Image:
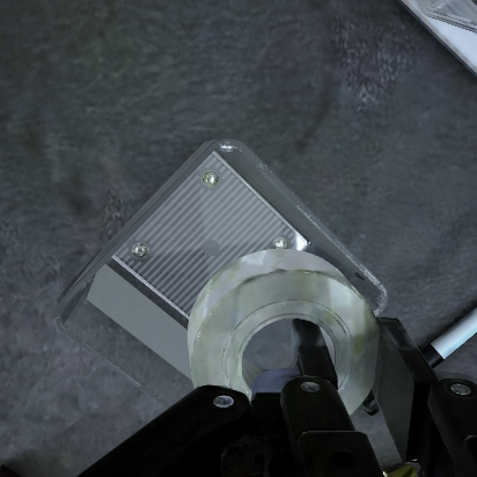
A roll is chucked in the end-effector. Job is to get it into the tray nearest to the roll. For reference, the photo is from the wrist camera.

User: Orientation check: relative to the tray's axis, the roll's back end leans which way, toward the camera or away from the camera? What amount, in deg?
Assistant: 1° toward
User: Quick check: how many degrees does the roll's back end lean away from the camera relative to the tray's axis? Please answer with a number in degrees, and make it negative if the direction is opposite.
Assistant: -1
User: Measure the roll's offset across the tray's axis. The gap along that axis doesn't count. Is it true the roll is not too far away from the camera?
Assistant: Yes
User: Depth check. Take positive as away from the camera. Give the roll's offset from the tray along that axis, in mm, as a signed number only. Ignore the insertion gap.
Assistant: -13.3
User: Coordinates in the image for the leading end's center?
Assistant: (276, 331)
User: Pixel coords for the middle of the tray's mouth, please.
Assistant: (228, 307)
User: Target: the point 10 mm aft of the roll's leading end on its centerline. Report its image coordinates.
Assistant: (283, 346)
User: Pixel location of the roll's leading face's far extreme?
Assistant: (300, 402)
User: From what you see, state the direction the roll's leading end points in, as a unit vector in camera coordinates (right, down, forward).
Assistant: [-0.15, -0.31, 0.94]
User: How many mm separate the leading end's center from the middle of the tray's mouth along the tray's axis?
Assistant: 54.5 mm
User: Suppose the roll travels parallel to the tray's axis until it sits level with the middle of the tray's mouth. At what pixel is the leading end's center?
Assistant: (248, 267)
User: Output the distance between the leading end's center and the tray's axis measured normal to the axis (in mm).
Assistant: 18.5
